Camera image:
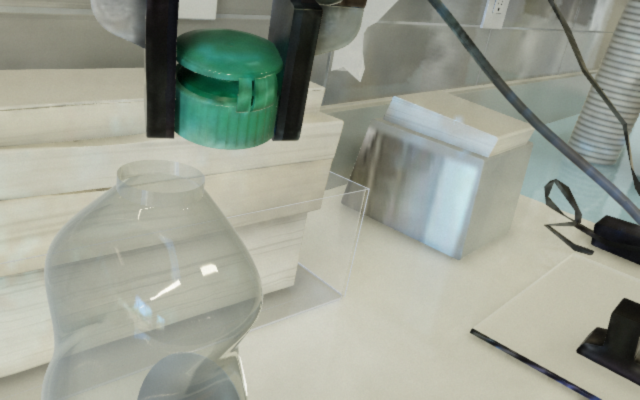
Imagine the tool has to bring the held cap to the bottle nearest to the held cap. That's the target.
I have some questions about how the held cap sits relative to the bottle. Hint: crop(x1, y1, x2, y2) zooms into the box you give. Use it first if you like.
crop(30, 0, 390, 360)
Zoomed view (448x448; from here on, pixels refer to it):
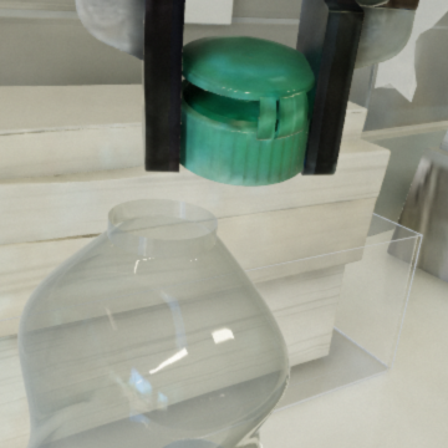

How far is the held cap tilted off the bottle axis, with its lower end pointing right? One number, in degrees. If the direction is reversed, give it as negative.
1

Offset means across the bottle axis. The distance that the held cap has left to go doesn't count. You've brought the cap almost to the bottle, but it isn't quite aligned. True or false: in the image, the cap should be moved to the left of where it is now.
True

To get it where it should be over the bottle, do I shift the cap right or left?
left

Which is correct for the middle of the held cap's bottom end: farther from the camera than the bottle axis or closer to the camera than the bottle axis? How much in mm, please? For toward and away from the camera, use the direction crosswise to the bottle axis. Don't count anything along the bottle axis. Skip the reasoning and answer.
Farther, 4.4 mm

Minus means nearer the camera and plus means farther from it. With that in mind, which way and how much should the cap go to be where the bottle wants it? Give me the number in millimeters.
-4.4 mm

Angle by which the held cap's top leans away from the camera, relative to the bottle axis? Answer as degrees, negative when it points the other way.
-13

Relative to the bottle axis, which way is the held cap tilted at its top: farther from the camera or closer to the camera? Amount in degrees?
Closer, 13°
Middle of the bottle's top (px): (162, 235)
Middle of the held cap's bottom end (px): (240, 150)
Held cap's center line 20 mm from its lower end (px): (247, 64)
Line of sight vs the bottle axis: 66°
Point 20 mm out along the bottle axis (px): (168, 148)
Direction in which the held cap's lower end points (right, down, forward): [-0.17, 0.79, 0.58]
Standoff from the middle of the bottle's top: 20.2 mm
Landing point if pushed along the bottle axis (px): (231, 234)
